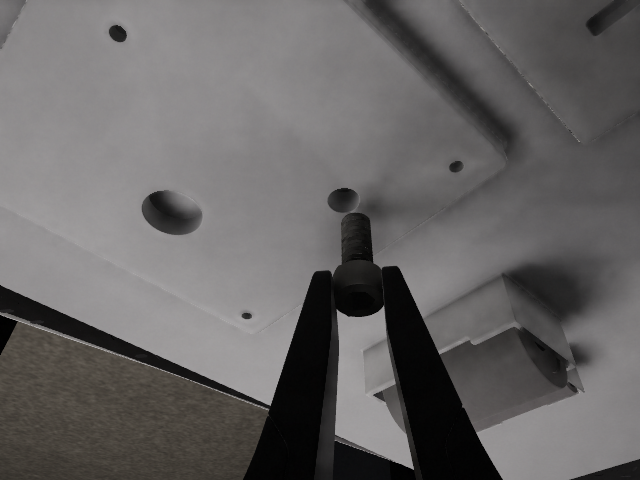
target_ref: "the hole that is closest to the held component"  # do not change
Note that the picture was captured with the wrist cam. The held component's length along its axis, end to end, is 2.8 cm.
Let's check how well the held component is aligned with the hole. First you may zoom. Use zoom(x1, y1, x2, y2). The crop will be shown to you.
zoom(300, 170, 450, 320)
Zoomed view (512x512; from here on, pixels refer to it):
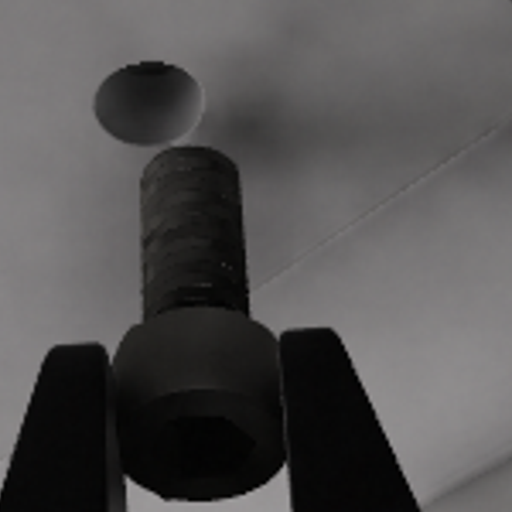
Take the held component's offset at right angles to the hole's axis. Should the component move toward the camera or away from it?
toward
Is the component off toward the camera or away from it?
away
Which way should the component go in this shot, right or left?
It should go left.
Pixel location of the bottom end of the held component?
[189, 178]
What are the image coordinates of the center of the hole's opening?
[149, 105]
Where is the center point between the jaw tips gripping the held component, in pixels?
[176, 359]
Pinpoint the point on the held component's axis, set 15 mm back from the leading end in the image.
[195, 311]
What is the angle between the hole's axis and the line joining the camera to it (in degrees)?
40.7
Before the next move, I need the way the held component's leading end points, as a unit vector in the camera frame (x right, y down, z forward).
[0.02, -0.70, 0.72]
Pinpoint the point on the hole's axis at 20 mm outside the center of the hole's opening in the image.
[153, 280]
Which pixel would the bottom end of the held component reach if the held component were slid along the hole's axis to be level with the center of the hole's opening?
[187, 133]
